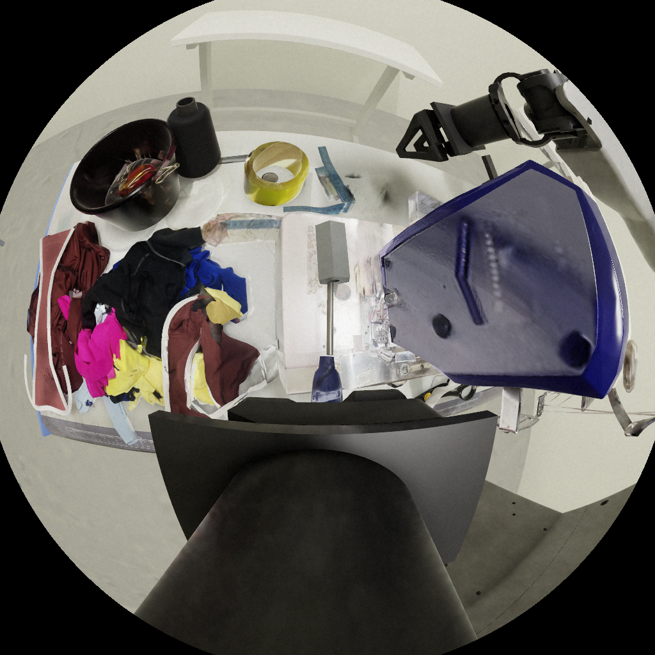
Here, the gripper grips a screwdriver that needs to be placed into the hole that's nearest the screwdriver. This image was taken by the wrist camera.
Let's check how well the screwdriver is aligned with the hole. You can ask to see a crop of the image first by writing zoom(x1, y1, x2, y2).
zoom(300, 240, 400, 340)
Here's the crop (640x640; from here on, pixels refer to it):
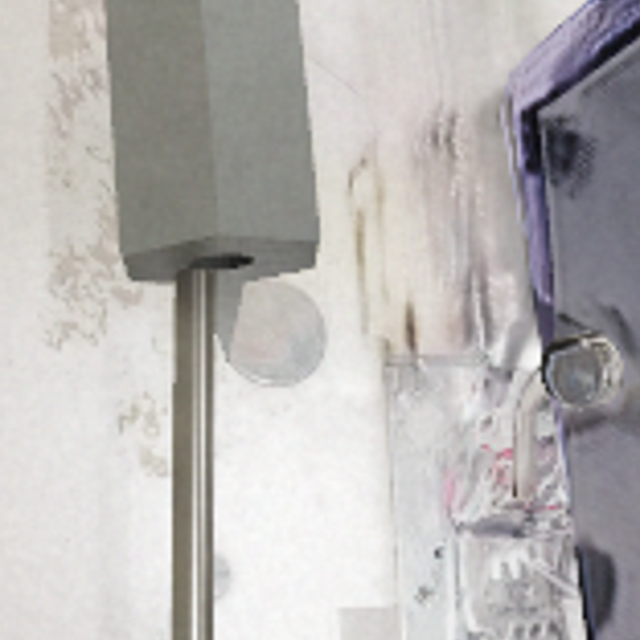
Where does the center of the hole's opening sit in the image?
(221, 262)
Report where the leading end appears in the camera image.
(195, 273)
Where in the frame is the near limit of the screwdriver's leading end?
(194, 265)
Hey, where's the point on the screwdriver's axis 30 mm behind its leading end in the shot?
(195, 533)
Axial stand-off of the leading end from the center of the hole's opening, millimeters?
0.5 mm
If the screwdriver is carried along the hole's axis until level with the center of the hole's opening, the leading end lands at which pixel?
(194, 268)
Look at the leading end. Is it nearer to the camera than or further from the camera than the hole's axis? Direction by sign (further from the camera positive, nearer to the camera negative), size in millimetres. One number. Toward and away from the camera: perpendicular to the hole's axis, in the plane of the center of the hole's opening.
1.9
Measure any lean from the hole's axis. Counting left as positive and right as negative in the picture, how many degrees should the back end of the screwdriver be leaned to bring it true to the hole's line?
-4°
